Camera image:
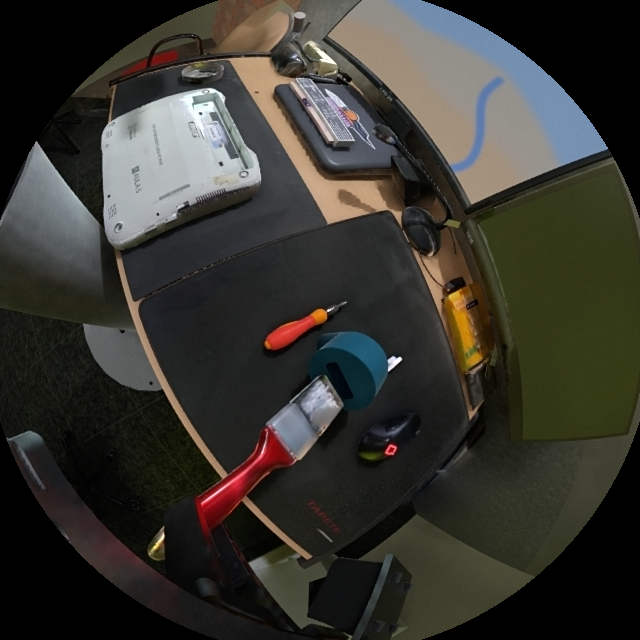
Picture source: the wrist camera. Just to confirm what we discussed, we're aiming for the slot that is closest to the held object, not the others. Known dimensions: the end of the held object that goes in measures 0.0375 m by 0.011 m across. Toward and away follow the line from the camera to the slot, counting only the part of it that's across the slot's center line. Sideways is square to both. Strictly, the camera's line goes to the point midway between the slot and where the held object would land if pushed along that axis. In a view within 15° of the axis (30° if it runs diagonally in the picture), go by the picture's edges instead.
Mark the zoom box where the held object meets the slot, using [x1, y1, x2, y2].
[200, 350, 370, 520]
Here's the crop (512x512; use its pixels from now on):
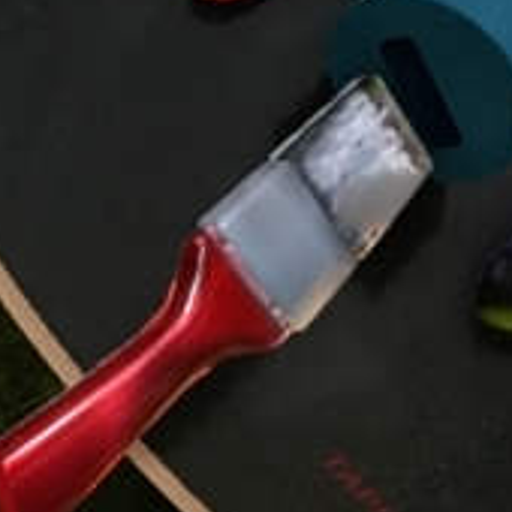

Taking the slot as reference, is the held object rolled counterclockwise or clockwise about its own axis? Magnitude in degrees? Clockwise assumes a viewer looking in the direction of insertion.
counterclockwise, 6 degrees

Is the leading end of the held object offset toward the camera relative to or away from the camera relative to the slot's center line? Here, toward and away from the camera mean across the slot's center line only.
away

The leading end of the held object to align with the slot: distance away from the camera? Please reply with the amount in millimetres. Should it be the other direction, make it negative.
-9.7

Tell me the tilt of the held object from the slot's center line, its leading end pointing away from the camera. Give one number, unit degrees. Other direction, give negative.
2

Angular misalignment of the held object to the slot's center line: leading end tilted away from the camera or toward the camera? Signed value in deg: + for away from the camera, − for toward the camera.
2

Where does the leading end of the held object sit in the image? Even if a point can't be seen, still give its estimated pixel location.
(398, 121)

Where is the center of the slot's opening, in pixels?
(421, 95)

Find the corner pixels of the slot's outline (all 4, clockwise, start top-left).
(375, 42), (411, 34), (466, 145), (430, 149)

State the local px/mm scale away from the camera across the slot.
2.3

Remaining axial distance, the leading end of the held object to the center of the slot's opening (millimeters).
5.9 mm

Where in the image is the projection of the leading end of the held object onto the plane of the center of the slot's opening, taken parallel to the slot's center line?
(407, 111)

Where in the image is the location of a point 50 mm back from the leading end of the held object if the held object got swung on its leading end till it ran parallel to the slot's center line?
(303, 224)
